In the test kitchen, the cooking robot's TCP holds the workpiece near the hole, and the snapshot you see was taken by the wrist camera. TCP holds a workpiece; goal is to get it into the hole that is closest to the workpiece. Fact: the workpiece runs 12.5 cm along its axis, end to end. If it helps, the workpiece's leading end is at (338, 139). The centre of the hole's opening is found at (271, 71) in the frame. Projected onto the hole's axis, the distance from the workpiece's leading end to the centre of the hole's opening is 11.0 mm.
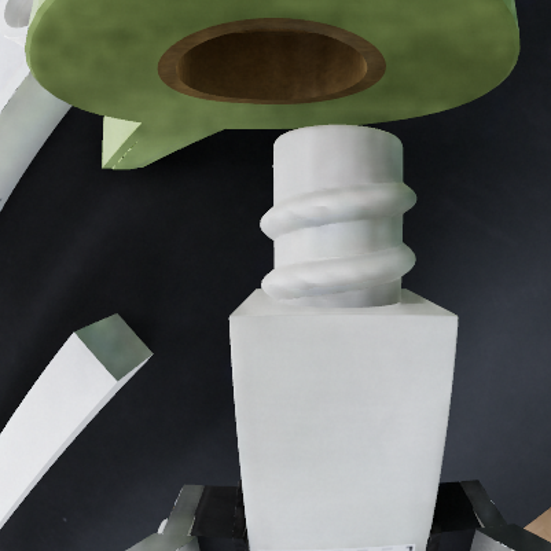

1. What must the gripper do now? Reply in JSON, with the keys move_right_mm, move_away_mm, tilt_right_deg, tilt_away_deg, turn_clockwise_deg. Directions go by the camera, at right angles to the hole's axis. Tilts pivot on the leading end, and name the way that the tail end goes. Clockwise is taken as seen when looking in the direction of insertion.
{"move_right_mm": -10.3, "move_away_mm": -3.0, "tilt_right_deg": 0, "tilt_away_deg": 0, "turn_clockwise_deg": 0}
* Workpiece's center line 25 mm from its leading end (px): (338, 293)
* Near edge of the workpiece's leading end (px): (344, 122)
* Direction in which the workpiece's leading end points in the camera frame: [0.00, -0.95, -0.32]
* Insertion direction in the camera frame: [0.00, -0.95, -0.32]
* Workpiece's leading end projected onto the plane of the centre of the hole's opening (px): (337, 78)
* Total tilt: 0°
